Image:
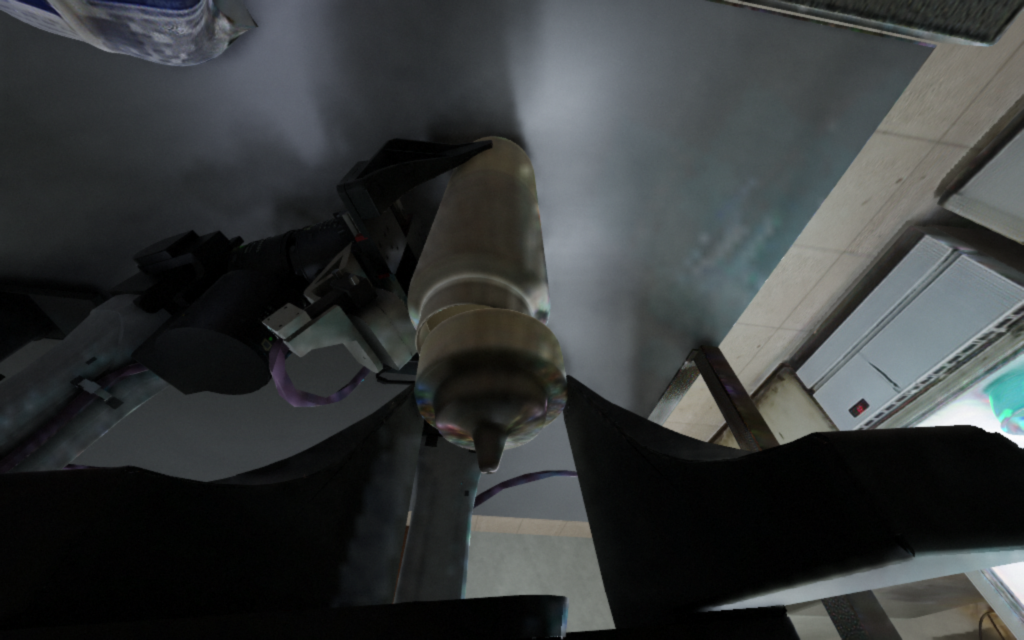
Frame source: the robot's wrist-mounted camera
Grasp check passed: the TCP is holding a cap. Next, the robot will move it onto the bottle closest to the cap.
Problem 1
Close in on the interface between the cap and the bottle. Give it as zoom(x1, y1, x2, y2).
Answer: zoom(380, 240, 650, 510)
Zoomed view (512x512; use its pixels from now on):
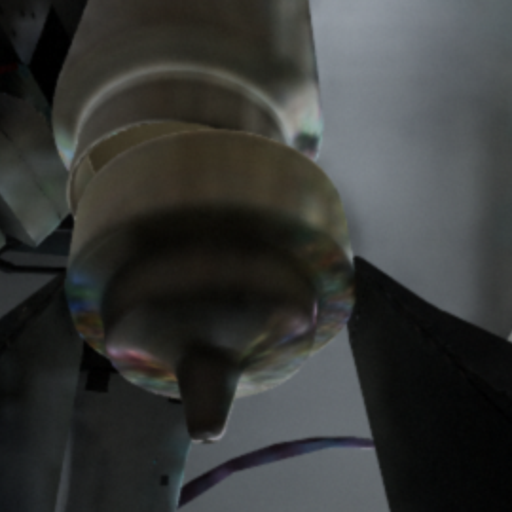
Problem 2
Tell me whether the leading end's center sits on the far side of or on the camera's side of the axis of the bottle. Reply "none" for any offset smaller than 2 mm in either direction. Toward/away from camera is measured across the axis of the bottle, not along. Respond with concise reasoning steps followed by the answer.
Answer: Leading end at [211, 229], bottle at [179, 207]
Gap along the axis ≈ 9.0 mm
Pushed straight on, it lands at [213, 201]
Its miss has a component of 8.6 px towards the camera
Scale that way ≈ 3.02 px/mm
Offset = 8.6 / 3.02 = 2.8 mm
Answer: camera's side
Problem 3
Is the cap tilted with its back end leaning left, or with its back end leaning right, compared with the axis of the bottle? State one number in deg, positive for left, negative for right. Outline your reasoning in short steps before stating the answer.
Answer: Leading end at [211, 229]
30 mm back along its center line: [213, 348]
If it were straight, that would be at [204, 347]
The difference has a component of 8.8 px right
At about 5.3 px/mm, that's 8.8 / 5.3 = 1.7 mm
Its back end leans asin(1.7 / 30) = 3° that way, so its leading end points left
Answer: -3
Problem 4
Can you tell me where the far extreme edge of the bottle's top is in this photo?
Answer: [175, 278]
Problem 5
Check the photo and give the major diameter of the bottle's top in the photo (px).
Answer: 227 px
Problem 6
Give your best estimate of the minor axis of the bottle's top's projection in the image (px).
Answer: 158 px
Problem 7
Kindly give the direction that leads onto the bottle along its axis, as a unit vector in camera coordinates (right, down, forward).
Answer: [0.00, -0.65, 0.76]
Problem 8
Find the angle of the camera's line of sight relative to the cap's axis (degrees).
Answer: 48°
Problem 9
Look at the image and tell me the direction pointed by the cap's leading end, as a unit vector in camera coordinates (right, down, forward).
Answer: [-0.05, -0.66, 0.75]
